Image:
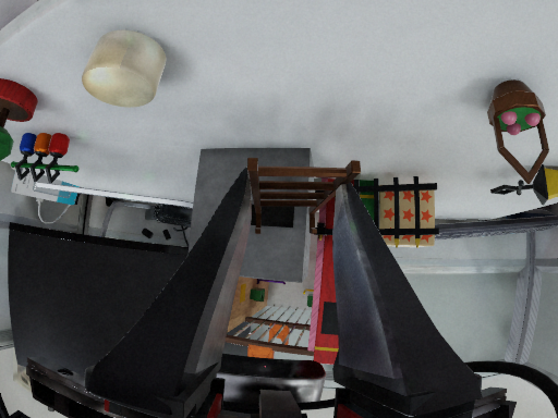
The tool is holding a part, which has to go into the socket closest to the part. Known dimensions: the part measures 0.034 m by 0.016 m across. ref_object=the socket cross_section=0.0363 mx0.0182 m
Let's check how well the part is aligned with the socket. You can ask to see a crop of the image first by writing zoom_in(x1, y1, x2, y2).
zoom_in(150, 130, 360, 340)
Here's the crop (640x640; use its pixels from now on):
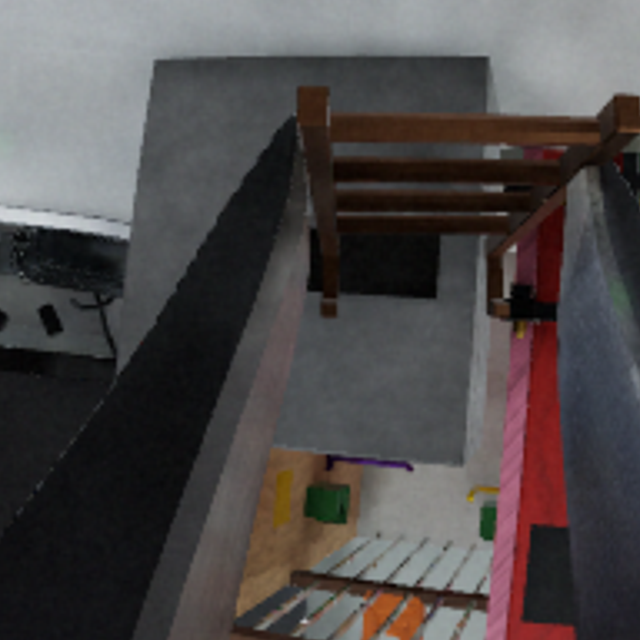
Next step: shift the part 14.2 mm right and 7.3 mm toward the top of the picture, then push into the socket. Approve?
Not yet. That move goes the wrong way. Tilt the part's back end 13.1 degrees left, pivoting on its leading end. Roll it 4.7 degrees clockwise, as seen from its back end. Move the part 14.2 mm left and 7.3 mm toward the top of the picture. Then slide it straight in.
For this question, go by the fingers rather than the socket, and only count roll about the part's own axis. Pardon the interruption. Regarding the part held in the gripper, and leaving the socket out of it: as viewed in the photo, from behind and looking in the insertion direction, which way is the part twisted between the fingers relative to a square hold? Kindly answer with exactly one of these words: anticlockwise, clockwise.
anticlockwise
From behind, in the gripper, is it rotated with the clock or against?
against
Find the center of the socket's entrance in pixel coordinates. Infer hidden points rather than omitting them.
[353, 250]
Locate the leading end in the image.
[412, 277]
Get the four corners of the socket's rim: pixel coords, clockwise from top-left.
[275, 204], [442, 211], [436, 299], [267, 288]
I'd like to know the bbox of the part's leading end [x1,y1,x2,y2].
[322, 237, 501, 316]
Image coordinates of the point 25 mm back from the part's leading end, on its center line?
[424, 256]
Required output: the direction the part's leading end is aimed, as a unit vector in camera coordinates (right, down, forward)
[-0.05, 0.17, 0.98]
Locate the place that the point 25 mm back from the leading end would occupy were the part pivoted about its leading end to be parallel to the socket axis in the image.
[388, 259]
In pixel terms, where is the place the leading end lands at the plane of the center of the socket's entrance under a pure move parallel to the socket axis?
[421, 284]
